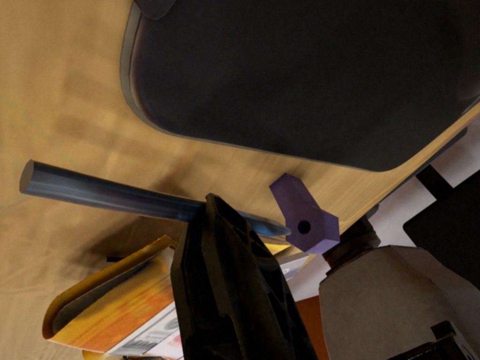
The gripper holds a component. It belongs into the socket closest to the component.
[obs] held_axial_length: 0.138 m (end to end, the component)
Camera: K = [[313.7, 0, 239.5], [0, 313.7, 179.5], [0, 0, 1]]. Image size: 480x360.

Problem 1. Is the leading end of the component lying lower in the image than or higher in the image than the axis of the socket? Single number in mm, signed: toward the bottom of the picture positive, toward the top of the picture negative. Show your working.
Leading end at [288, 231], socket at [304, 227]
Gap along the axis ≈ 17.4 mm
Pushed straight in, it lands at [302, 234]
Its miss has a component of 7.5 px toward the bottom of the picture
Scale that way ≈ 1.57 px/mm
Offset = 7.5 / 1.57 = 4.8 mm
So: +4.8
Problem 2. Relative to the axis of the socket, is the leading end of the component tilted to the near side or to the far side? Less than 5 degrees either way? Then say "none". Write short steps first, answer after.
Leading end at [288, 231]
50 mm back along its center line: [233, 220]
If it were straight, that would be at [234, 221]
The difference has a component of 1.6 px to the far side
At about 1.56 px/mm, that's 1.6 / 1.56 = 1.0 mm
Its rear end leans asin(1.0 / 50) = 1° that way, so its leading end points to the near side
So: none
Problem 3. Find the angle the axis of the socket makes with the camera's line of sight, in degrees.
29 degrees
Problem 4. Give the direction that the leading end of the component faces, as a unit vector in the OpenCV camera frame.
[0.65, 0.23, 0.73]
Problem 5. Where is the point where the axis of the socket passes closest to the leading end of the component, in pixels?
[290, 223]
